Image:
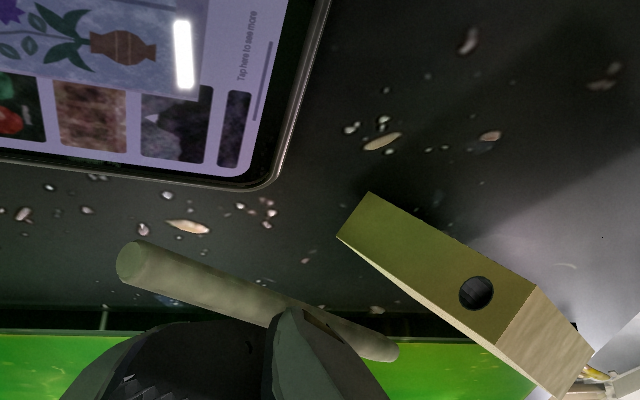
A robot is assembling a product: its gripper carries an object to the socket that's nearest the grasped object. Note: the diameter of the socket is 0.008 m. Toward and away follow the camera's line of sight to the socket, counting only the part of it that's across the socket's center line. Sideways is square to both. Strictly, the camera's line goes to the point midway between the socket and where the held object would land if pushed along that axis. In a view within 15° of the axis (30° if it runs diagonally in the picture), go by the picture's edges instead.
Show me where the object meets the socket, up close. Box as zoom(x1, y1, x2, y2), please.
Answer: zoom(300, 140, 560, 400)
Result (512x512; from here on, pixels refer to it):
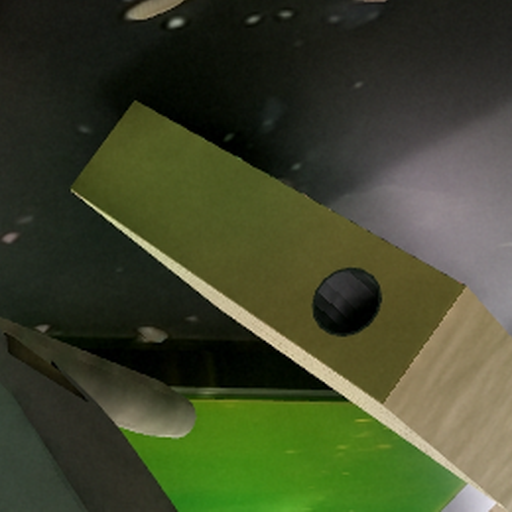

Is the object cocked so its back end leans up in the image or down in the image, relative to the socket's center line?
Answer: Down

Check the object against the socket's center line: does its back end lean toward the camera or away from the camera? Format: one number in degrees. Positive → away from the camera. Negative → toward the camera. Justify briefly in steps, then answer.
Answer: Leading end at (186,420)
20 mm back along its center line: (87,385)
If it were straight, that would be at (85,354)
The difference has a component of 18.8 px toward the camera
At about 8.1 px/mm, that's 18.8 / 8.1 = 2.3 mm
Its back end leans asin(2.3 / 20) = 7° that way, so its leading end points away from the camera
Answer: -7

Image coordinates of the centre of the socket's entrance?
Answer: (346,301)

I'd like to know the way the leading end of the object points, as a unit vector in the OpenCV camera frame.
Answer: [0.57, 0.35, 0.75]

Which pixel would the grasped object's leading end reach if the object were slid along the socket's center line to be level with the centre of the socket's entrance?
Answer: (253,463)

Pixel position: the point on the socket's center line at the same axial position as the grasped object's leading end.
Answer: (287,246)
